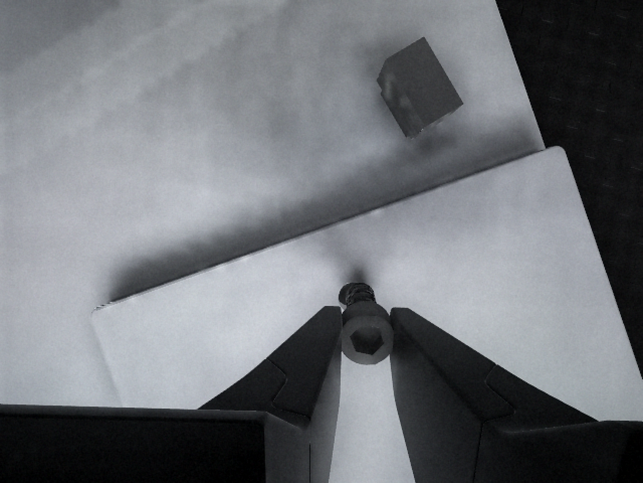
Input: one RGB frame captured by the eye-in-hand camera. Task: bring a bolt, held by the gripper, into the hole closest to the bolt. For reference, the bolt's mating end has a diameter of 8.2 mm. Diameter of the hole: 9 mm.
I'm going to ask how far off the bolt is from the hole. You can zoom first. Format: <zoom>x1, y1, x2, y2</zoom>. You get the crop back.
<zoom>310, 250, 420, 360</zoom>
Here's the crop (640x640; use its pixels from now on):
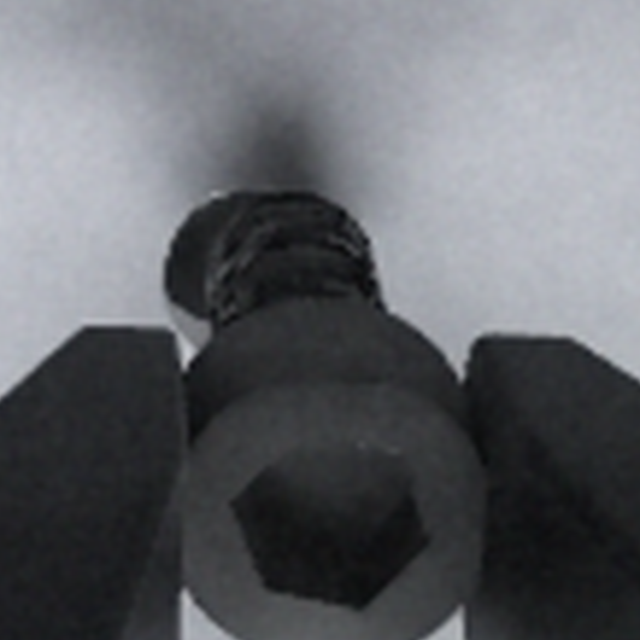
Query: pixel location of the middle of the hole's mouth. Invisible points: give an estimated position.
(253, 277)
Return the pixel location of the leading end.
(288, 266)
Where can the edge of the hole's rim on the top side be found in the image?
(253, 189)
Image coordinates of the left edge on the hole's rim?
(164, 277)
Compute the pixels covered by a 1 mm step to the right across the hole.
19.6
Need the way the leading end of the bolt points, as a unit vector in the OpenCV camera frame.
[0.03, -0.23, 0.97]
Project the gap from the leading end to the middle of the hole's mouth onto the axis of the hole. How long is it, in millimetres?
Hard to tell from nearly end-on: probably 3 to 17 mm. A look from the side would help.
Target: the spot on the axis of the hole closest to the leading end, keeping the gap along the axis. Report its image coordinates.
(263, 290)
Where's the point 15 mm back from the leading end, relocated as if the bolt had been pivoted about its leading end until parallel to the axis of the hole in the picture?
(330, 311)
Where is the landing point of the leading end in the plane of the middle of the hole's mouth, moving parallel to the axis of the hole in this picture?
(277, 255)
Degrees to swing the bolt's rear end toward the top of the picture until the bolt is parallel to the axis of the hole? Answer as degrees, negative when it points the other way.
13
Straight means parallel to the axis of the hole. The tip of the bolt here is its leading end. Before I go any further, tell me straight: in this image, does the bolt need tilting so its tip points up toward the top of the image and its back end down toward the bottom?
No
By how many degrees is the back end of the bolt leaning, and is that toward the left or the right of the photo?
3°, toward the left.
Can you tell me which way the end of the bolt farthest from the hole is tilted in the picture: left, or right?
Left
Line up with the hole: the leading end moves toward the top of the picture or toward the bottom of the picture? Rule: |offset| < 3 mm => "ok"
ok
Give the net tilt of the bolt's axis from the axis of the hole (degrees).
13
